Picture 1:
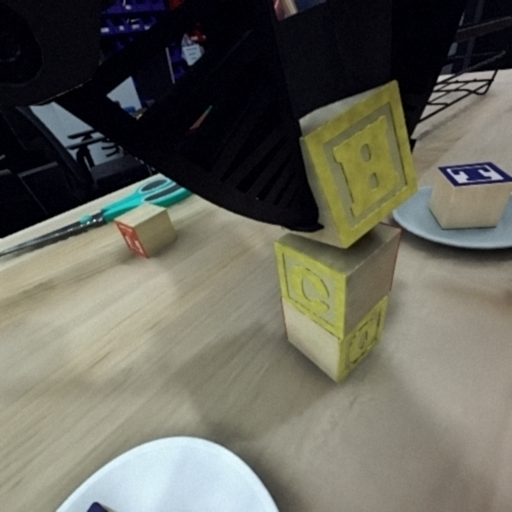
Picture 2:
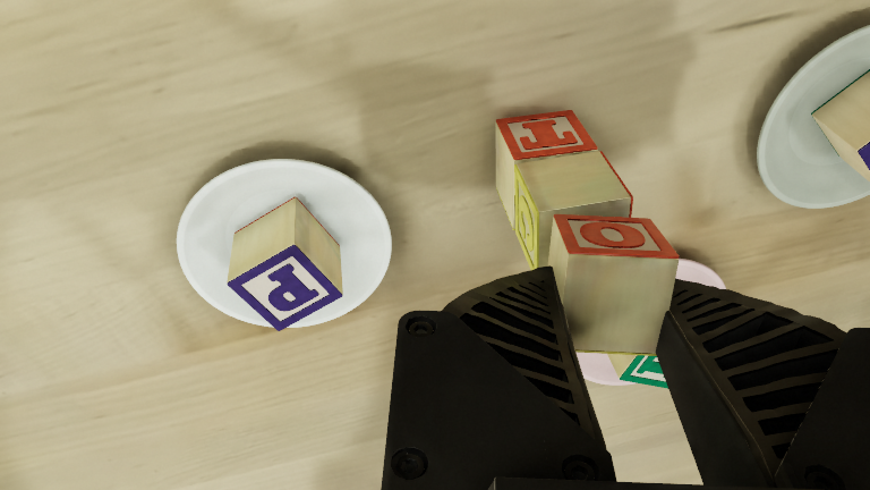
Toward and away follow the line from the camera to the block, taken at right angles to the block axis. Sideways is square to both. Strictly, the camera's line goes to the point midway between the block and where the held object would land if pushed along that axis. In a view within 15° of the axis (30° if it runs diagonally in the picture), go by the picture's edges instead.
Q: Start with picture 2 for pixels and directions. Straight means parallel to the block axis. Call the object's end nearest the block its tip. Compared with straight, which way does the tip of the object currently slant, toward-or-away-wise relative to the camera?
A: Away from the camera
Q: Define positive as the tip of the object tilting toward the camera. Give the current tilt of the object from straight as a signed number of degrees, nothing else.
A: -18
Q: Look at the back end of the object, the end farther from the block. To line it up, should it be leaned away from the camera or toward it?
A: Away
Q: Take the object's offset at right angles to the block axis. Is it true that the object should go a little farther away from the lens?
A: No
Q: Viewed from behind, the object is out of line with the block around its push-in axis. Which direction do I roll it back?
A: Counterclockwise
